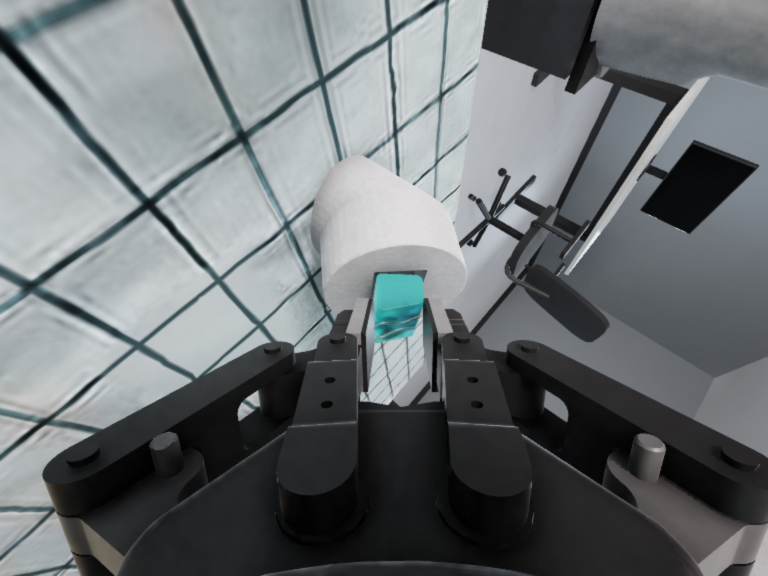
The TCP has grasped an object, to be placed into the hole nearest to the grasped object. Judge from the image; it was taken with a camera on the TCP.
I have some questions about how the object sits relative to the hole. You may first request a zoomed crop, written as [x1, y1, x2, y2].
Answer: [350, 240, 470, 360]
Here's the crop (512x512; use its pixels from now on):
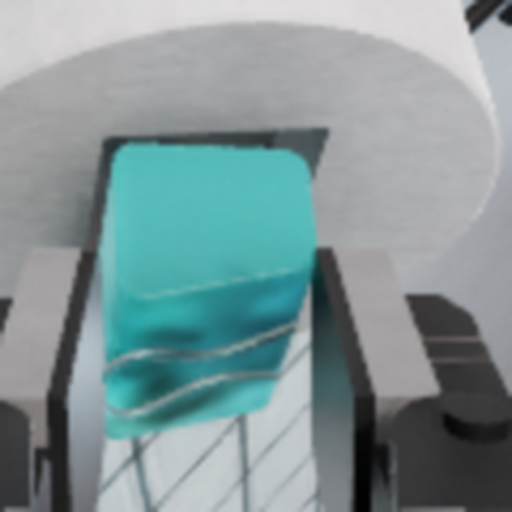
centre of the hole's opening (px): [196, 218]
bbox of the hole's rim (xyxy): [77, 127, 331, 297]
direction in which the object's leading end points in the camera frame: [-0.04, -0.80, 0.60]
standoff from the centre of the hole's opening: 1.8 mm
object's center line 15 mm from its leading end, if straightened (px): [214, 346]
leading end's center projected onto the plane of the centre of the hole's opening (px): [189, 210]
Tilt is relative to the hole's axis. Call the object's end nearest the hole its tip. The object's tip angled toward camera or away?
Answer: away
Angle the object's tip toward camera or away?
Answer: toward
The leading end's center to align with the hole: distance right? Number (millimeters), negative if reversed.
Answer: 0.6
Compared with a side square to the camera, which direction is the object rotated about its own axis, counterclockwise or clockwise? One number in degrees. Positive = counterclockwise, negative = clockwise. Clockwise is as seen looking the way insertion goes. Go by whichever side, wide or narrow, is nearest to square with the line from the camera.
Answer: -10
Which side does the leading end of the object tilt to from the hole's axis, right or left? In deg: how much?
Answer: right, 5°
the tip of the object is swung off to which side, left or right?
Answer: right
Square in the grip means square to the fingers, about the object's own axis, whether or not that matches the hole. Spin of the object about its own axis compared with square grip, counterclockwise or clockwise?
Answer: clockwise
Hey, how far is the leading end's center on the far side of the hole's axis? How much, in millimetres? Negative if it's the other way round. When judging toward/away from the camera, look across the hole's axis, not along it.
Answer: -1.7
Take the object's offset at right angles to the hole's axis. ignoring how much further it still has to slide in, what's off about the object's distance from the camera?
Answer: it's too close
